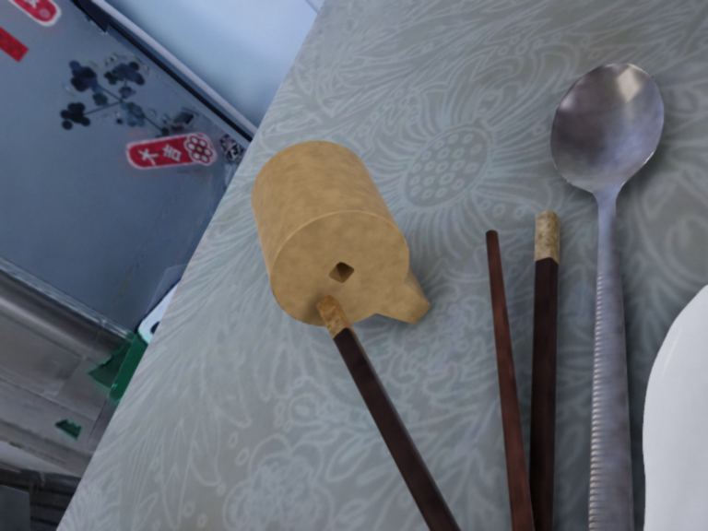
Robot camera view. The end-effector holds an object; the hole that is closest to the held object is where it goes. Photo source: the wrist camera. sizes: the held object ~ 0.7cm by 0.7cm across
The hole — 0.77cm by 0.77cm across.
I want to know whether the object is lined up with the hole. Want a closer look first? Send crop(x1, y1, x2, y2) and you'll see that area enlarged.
crop(270, 230, 390, 350)
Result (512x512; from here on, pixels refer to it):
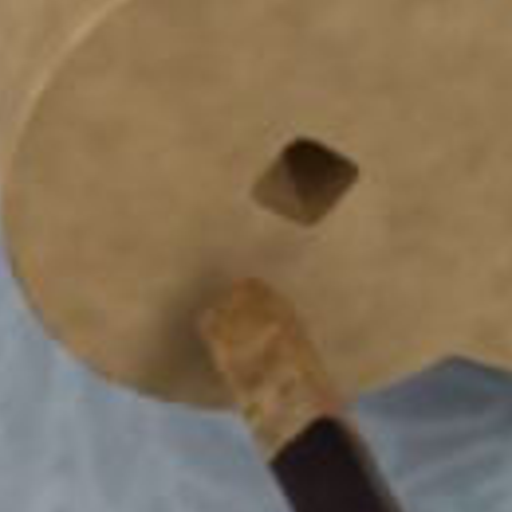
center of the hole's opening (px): [305, 182]
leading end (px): [243, 313]
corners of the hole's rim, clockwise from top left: [299, 132], [366, 169], [311, 231], [243, 195]
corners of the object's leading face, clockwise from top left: [187, 318], [247, 263], [298, 307], [239, 361]
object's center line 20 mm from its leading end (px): [312, 445]
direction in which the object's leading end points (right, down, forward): [-0.31, -0.49, 0.82]
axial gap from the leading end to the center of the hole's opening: 7 mm
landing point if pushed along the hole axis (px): [228, 267]

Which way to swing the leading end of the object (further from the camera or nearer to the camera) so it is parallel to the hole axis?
nearer

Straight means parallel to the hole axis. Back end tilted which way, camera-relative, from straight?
Toward the camera.

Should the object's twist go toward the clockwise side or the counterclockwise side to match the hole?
counterclockwise

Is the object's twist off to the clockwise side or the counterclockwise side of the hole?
clockwise

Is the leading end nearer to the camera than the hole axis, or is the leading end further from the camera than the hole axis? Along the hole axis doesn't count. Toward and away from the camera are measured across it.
further

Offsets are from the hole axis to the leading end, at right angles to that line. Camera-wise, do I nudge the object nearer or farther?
nearer

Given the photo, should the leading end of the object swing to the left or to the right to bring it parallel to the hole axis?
right

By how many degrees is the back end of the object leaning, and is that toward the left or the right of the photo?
5°, toward the right.

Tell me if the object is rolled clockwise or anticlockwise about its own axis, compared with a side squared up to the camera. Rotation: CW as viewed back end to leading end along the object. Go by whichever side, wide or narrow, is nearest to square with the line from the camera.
anticlockwise
